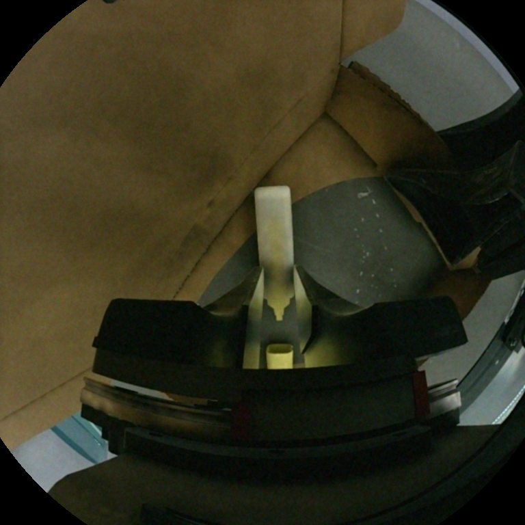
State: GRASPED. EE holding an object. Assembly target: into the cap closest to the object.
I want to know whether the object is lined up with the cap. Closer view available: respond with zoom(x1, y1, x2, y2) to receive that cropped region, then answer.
zoom(230, 270, 340, 380)
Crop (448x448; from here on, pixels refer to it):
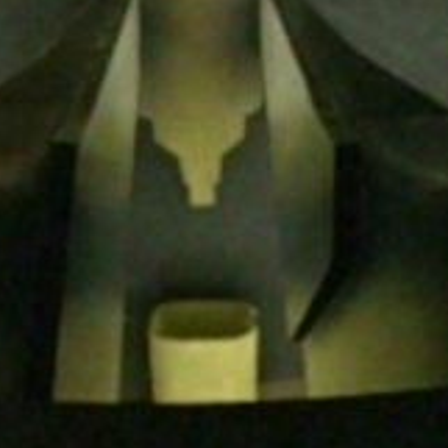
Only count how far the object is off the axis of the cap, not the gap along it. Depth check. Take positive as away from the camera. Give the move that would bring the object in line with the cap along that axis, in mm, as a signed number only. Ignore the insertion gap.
+9.0
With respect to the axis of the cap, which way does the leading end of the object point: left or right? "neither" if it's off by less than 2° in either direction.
neither
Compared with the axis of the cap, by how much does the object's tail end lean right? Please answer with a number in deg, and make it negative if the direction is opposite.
-1
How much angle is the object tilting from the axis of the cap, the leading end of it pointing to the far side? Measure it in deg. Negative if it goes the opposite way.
5
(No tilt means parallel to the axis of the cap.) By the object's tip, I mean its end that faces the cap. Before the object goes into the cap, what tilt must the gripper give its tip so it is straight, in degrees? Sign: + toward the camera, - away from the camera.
+5°
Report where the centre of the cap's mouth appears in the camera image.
(203, 319)
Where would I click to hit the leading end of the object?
(202, 202)
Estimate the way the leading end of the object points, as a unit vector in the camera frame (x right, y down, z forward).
[0.07, 0.94, 0.33]
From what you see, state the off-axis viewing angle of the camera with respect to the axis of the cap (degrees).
53
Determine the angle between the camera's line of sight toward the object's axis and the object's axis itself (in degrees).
55
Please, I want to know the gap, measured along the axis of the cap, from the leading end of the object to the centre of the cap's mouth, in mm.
35.2
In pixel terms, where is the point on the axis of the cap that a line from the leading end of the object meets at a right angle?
(199, 181)
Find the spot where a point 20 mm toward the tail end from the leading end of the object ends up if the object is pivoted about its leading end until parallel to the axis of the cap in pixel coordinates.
(199, 108)
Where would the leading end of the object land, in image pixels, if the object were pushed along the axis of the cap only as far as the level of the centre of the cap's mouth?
(205, 344)
